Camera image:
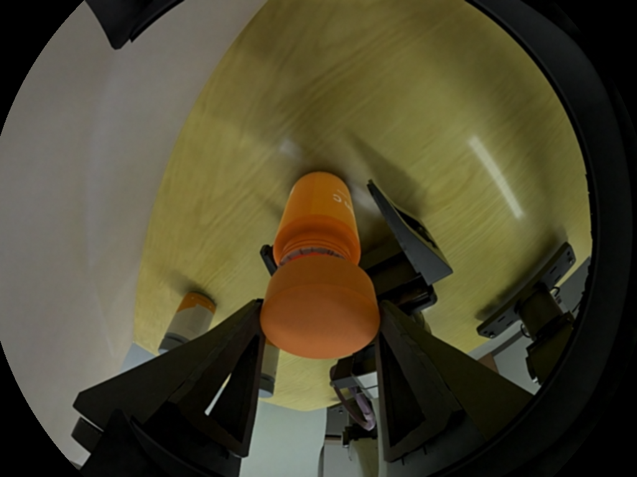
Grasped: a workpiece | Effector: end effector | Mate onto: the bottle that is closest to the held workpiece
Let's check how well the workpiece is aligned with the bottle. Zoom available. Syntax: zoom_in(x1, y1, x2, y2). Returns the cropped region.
zoom_in(240, 200, 410, 370)
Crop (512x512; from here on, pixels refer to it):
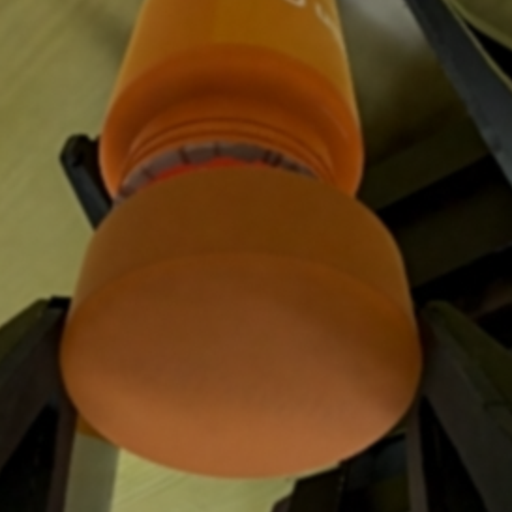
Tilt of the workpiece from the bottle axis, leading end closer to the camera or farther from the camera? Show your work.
Leading end at [242, 298]
10 mm back along its center line: [241, 346]
If it were straight, that would be at [240, 350]
The difference has a component of 3.7 px closer to the camera
At about 3.98 px/mm, that's 3.7 / 3.98 = 0.9 mm
Its rear end leans asin(0.9 / 10) = 5° that way, so its leading end points farther from the camera
So: farther
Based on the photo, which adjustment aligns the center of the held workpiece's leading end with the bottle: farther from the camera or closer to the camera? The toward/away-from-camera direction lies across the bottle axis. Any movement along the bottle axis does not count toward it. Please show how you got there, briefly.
Leading end at [242, 298], bottle at [226, 236]
Gap along the axis ≈ 15.3 mm
Pushed straight on, it lands at [244, 230]
Its miss has a component of 7.4 px closer to the camera
Scale that way ≈ 4.12 px/mm
Offset = 7.4 / 4.12 = 1.8 mm
So: farther
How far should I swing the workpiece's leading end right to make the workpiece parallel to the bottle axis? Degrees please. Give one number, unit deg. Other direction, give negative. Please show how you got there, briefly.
Leading end at [242, 298]
10 mm back along its center line: [241, 346]
If it were straight, that would be at [240, 350]
The difference has a component of 0.4 px right
At about 6.95 px/mm, that's 0.4 / 6.95 = 0.1 mm
Its rear end leans asin(0.1 / 10) = 1° that way, so its leading end points left
So: 1
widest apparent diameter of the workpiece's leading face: 323 px
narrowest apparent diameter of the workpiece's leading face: 231 px
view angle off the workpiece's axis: 45°
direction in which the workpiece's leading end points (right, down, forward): [0.02, -0.49, 0.87]
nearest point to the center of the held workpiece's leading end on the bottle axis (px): [222, 304]
